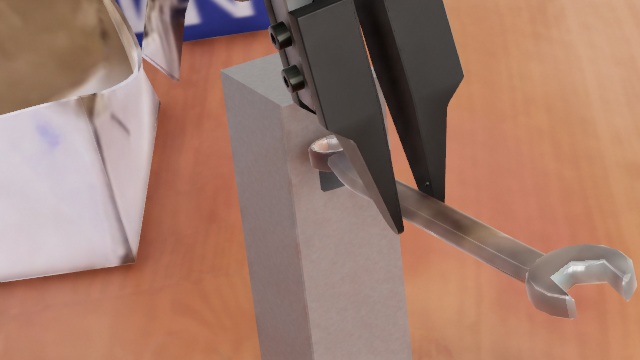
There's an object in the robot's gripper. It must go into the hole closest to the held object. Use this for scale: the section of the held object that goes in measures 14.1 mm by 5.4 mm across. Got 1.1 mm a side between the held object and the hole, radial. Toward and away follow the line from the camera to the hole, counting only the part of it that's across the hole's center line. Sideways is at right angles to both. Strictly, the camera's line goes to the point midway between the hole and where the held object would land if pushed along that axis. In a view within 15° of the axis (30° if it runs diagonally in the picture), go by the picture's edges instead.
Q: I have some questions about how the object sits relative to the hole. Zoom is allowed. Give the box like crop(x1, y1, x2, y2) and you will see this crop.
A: crop(250, 60, 420, 230)
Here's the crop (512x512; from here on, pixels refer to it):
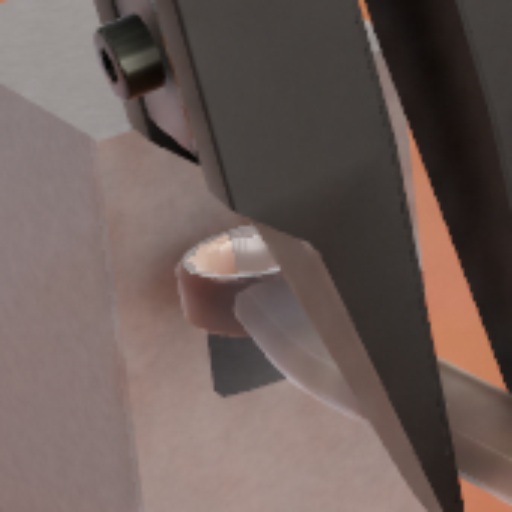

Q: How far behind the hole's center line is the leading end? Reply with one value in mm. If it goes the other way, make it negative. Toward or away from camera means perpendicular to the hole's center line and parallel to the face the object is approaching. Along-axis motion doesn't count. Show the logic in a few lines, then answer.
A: Leading end at (232, 257), hole at (294, 333)
Gap along the axis ≈ 2.1 mm
Pushed straight in, it lands at (219, 249)
Its miss has a component of 107.2 px toward the viewer
Scale that way ≈ 9.79 px/mm
Offset = 107.2 / 9.79 = 10.9 mm
So: -10.9

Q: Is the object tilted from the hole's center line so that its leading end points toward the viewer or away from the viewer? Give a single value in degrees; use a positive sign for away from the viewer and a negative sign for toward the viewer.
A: 10

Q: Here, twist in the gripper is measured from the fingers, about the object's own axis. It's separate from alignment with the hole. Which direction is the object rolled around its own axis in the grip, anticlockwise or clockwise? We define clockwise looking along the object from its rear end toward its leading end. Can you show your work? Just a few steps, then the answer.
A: Across its leading end, its midline runs from (226, 228) to (238, 285)
Square in the fingers, that would run from (223, 229) to (241, 284)
So it's rolled about 6° clockwise
So: Clockwise

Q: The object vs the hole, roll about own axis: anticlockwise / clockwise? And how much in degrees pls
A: 1° anticlockwise
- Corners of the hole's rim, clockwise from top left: (205, 321), (372, 264), (381, 345), (215, 403)
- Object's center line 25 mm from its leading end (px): (352, 322)
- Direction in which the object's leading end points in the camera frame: [-0.37, -0.22, 0.90]
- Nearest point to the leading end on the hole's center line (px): (307, 341)
